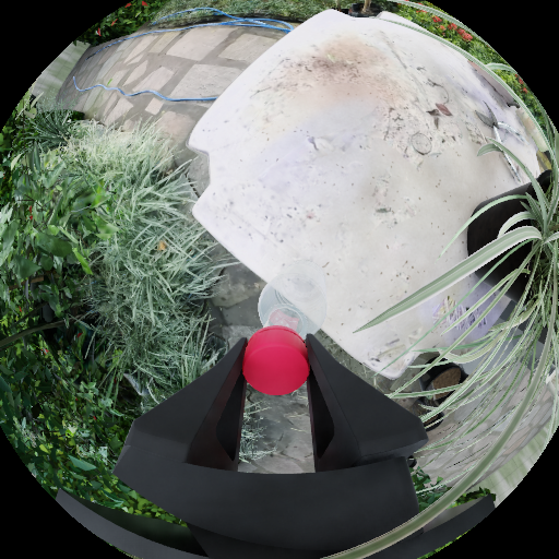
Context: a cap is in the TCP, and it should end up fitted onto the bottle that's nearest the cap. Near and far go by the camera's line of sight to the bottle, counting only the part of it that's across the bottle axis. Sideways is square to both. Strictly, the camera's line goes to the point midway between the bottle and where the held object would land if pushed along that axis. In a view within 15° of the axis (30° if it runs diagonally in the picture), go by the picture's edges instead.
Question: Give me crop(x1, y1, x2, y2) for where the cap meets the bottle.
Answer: crop(240, 280, 350, 390)
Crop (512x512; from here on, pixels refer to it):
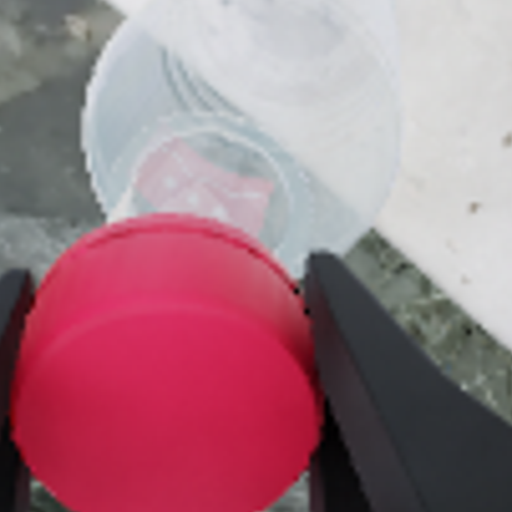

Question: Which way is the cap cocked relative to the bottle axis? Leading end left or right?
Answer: left

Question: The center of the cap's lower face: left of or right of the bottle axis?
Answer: right

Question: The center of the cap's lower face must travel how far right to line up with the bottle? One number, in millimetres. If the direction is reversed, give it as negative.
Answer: -1.9

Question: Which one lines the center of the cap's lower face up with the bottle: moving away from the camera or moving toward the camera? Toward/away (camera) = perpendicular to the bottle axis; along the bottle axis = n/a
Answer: away

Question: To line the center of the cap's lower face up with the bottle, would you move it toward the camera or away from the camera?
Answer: away

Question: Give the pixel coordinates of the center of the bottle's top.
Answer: (187, 256)

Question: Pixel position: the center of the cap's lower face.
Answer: (168, 338)

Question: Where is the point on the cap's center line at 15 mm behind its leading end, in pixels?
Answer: (166, 414)

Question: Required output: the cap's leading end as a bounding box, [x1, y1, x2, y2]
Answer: [29, 211, 309, 448]

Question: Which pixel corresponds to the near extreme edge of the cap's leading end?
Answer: (218, 219)

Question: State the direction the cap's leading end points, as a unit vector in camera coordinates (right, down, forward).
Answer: [0.00, -0.21, 0.98]

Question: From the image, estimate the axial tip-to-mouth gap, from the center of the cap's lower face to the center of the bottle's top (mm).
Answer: 30.4 mm

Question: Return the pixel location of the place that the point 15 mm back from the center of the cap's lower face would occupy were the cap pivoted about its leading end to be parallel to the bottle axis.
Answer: (138, 410)

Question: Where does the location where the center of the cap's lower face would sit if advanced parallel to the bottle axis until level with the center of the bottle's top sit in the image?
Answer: (212, 231)
